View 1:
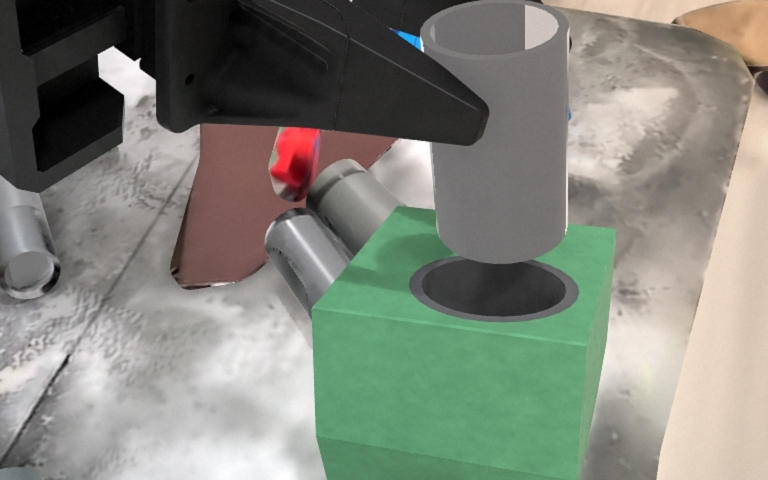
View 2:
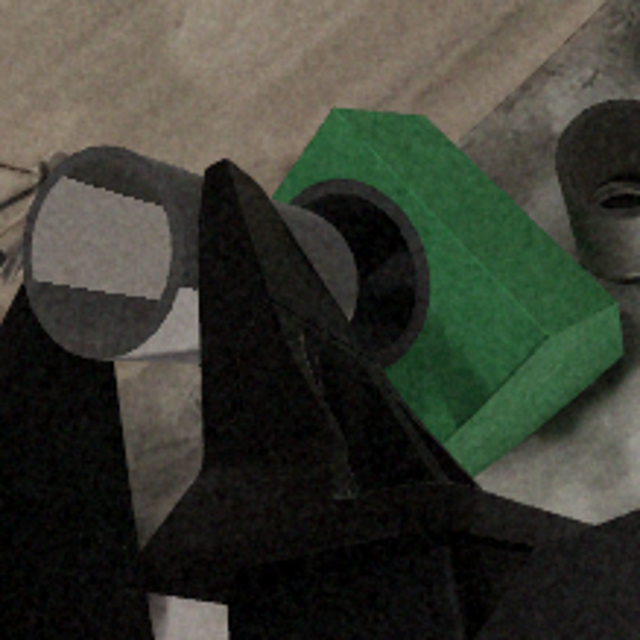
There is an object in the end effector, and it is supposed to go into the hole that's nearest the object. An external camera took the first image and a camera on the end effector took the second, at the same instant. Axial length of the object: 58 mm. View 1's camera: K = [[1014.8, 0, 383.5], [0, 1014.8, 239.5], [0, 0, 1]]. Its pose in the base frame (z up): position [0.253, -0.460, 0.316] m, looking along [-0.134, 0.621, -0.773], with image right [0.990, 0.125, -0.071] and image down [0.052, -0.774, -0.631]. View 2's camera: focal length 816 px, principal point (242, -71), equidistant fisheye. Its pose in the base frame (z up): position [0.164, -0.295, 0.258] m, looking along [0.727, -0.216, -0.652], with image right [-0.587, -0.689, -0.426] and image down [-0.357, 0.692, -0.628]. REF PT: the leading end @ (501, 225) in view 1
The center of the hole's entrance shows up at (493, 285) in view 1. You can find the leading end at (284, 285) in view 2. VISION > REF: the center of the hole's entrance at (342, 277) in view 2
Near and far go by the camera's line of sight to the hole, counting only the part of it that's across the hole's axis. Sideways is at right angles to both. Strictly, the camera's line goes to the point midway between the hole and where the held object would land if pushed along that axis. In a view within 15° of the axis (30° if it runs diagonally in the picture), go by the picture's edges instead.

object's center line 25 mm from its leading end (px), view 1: (498, 146)
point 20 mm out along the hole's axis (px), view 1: (496, 217)
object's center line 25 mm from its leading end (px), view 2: (216, 273)
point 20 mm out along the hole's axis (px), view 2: (282, 285)
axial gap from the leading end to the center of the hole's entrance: 17.2 mm
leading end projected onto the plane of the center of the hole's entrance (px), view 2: (335, 277)
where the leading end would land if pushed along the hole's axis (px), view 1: (499, 283)

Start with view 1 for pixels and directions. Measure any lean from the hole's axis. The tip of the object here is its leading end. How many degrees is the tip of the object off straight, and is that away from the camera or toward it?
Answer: 15°, away from the camera

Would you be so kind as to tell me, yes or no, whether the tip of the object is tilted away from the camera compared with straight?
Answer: Yes

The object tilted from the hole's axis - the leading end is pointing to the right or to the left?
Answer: right

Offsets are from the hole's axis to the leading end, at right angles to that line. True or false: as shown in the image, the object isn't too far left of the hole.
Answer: True

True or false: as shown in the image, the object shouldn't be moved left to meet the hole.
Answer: False

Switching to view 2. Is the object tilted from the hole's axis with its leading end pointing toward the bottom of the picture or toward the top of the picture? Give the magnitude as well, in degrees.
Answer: 8 deg down

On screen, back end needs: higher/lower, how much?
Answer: Lower, 8°
